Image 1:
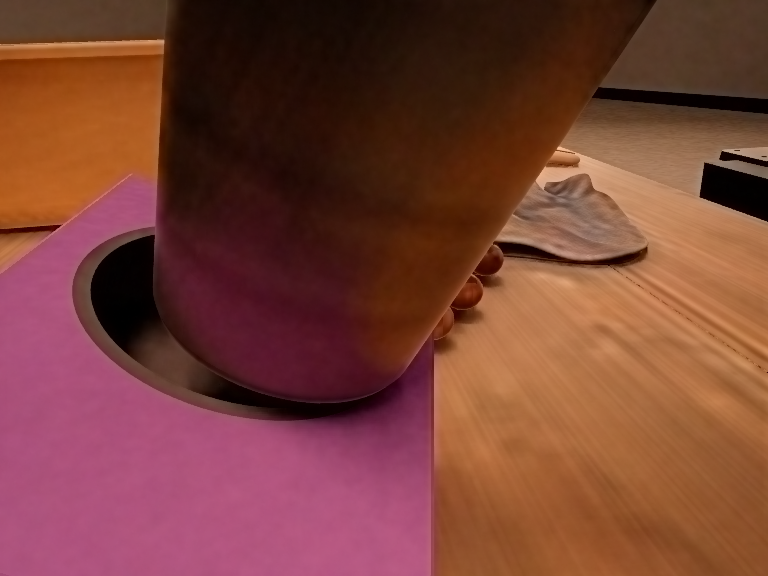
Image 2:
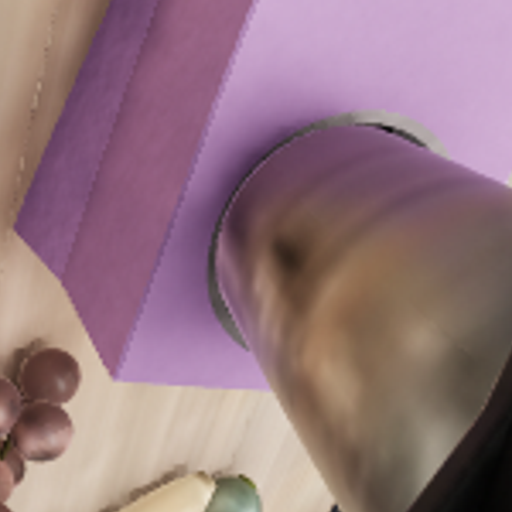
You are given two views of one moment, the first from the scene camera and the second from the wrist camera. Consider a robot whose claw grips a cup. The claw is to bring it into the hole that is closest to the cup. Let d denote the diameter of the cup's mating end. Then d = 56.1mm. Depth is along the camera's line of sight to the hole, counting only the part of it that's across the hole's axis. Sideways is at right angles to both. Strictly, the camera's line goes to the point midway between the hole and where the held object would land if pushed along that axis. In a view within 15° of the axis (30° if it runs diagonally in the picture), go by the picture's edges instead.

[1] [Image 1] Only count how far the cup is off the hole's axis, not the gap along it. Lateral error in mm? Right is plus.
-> 8.4 mm

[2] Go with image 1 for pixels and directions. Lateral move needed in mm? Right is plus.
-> -8.4 mm

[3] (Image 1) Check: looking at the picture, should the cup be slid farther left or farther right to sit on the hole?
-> Farther left

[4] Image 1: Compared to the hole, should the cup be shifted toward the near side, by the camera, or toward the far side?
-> Toward the far side, 3.9 mm.

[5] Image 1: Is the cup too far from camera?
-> No

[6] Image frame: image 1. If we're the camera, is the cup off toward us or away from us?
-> toward us
